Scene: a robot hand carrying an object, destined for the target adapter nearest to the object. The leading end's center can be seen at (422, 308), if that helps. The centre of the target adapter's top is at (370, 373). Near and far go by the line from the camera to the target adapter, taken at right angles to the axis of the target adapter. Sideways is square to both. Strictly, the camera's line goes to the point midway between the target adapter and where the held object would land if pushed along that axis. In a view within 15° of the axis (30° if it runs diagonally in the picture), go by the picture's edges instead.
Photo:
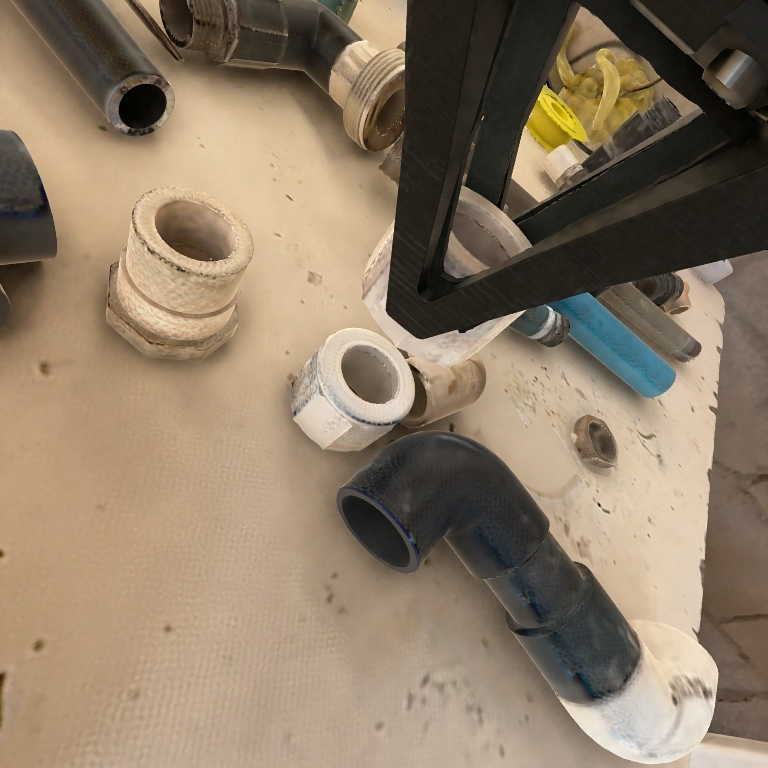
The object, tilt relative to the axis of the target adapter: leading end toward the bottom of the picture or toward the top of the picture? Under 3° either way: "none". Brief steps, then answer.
Leading end at (422, 308)
20 mm back along its center line: (467, 257)
If it were straight, that would be at (470, 262)
The difference has a component of 5.6 px toward the top of the picture
At about 4.11 px/mm, that's 5.6 / 4.11 = 1.4 mm
Its back end leans asin(1.4 / 20) = 4° that way, so its leading end points toward the bottom of the picture
So: Down

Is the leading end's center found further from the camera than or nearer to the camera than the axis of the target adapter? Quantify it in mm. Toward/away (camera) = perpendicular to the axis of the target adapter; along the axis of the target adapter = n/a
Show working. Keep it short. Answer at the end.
Leading end at (422, 308), target adapter at (370, 373)
Gap along the axis ≈ 35.7 mm
Pushed straight on, it lands at (359, 368)
Its miss has a component of 4.8 px nearer to the camera
Scale that way ≈ 2.17 px/mm
Offset = 4.8 / 2.17 = 2.2 mm
So: 2.2 mm nearer

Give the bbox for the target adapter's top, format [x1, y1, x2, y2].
[320, 326, 416, 425]

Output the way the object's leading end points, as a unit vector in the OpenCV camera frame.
[-0.49, 0.50, 0.71]

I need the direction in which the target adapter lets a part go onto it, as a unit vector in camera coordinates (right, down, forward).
[-0.52, 0.44, 0.73]

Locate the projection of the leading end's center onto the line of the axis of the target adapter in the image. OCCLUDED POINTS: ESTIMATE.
(434, 315)

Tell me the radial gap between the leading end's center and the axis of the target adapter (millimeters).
4.4
